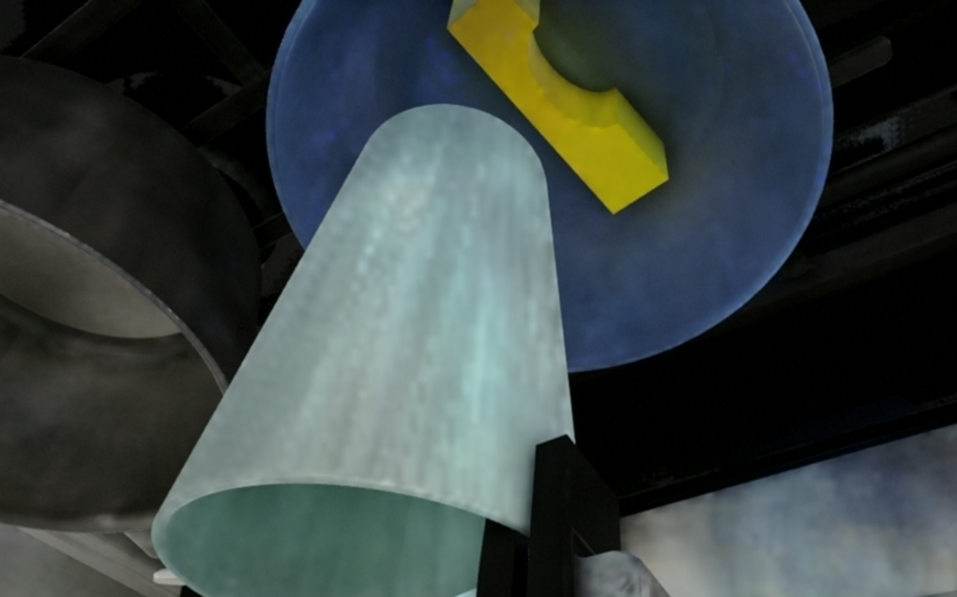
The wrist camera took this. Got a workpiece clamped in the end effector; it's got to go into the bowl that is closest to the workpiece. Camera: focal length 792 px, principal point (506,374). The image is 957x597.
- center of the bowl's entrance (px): (543,186)
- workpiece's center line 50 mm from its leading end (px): (429,304)
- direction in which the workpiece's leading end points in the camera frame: [0.09, -0.80, 0.59]
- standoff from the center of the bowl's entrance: 3.8 mm
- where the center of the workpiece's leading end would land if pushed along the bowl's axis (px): (455,172)
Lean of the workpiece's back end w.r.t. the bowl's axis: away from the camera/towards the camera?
away
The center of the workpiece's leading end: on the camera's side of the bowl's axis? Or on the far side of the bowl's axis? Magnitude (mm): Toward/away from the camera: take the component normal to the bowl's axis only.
camera's side, 1.8 mm
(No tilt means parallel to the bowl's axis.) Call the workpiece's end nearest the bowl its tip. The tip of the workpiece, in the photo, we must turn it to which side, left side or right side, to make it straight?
left
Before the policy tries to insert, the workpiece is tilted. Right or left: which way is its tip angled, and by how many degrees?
Right, 2 degrees
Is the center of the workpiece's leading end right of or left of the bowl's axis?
left
